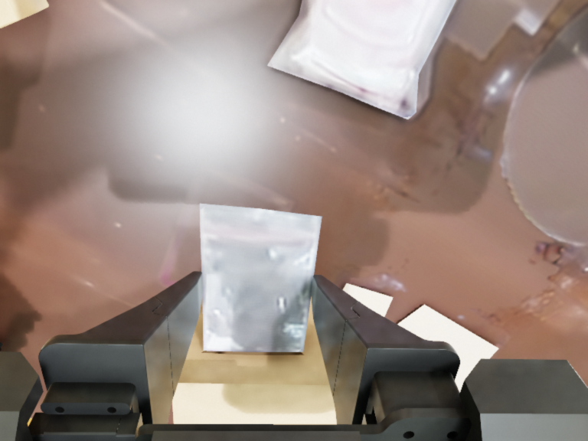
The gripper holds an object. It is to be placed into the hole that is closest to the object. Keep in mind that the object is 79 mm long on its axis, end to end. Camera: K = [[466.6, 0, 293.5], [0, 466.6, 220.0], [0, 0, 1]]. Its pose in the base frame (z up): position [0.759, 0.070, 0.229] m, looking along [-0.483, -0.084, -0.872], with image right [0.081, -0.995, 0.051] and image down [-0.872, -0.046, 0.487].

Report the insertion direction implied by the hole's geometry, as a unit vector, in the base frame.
[-1.00, 0.00, 0.00]
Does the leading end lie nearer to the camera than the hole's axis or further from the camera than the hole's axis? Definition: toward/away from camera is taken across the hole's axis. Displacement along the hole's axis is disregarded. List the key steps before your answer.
Leading end at (253, 351), hole at (253, 352)
Gap along the axis ≈ 3.6 mm
Pushed straight in, it lands at (253, 357)
Its miss has a component of 4.6 px nearer to the camera
Scale that way ≈ 1.52 px/mm
Offset = 4.6 / 1.52 = 3.0 mm
Answer: nearer
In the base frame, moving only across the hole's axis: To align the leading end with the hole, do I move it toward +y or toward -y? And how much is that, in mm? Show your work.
Move to the right ≈ -0.3 mm, along [0.00, -1.00, 0.01]
Move further from the camera ≈ 3.1 mm, along [0.00, -0.01, -1.00]
y: -0.3 × -1.0 + 3.1 × -0.01 = 0.3 mm
Answer: +y, 0.3 mm
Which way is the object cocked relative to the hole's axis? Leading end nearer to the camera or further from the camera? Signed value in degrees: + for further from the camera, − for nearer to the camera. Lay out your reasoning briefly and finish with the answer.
Leading end at (253, 351)
50 mm back along its center line: (256, 265)
If it were straight, that would be at (258, 265)
The difference has a component of 0.2 px nearer to the camera
At about 1.34 px/mm, that's 0.2 / 1.34 = 0.1 mm
Its rear end leans asin(0.1 / 50) = 0° that way
Answer: 0
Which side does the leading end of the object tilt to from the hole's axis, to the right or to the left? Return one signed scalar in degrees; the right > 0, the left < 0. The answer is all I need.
1
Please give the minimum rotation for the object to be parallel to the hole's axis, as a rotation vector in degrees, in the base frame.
[0, 0, -1]
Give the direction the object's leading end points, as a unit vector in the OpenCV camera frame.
[-0.06, 0.87, 0.49]
